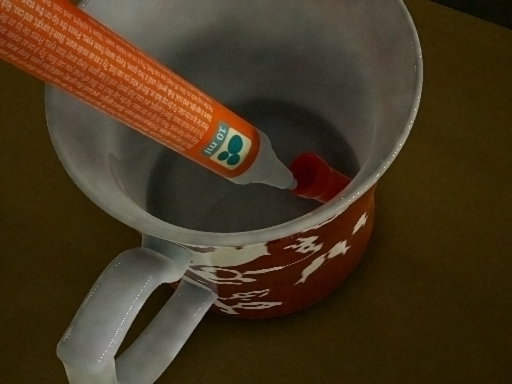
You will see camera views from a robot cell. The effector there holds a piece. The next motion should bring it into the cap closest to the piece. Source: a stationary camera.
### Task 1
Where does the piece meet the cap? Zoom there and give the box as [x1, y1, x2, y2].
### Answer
[210, 80, 390, 260]
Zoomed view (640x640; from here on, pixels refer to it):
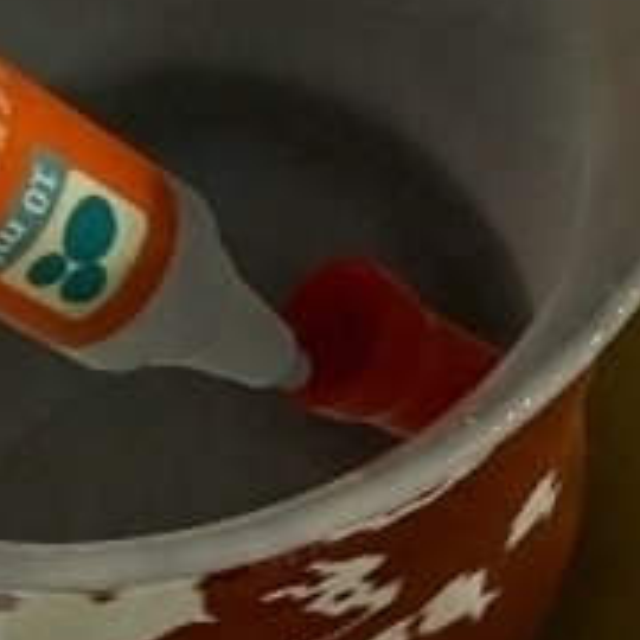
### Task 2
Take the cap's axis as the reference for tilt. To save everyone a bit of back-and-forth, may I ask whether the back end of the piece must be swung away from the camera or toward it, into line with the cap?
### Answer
Away
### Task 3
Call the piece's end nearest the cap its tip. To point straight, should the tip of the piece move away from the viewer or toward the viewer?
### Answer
toward
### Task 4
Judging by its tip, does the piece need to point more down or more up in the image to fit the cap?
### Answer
up
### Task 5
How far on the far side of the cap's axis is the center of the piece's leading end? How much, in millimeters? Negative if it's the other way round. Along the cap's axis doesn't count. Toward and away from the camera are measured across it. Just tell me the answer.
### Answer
-7.4
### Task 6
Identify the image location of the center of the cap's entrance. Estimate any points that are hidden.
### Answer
(330, 332)
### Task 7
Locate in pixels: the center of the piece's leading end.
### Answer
(298, 373)
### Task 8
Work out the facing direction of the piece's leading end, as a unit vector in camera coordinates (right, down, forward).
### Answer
[0.58, 0.31, 0.75]
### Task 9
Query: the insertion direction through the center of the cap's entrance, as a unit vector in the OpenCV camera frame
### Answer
[0.70, 0.29, 0.65]
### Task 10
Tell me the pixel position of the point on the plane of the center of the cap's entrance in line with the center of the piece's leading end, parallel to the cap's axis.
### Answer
(359, 401)
